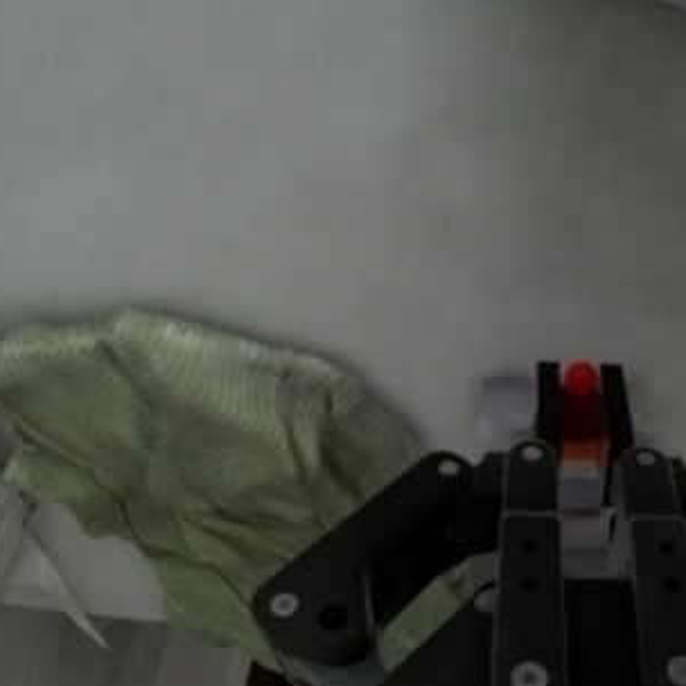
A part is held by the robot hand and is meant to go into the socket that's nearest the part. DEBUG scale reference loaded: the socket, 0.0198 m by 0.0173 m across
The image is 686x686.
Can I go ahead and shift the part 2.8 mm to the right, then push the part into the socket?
Not yet. Swing the part's tail end 4° toward the viewer, pivoting on its leading end. Then make that move, and push it straight in.
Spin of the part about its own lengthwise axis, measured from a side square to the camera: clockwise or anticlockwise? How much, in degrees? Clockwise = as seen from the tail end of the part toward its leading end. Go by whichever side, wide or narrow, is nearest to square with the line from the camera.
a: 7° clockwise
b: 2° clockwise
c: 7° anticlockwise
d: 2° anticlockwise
c
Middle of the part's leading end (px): (574,447)
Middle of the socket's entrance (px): (577,497)
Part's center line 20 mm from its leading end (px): (579,394)
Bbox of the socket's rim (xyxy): [547, 477, 609, 518]
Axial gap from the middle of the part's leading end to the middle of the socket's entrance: 23.7 mm
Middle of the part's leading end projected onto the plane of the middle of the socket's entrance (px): (569,496)
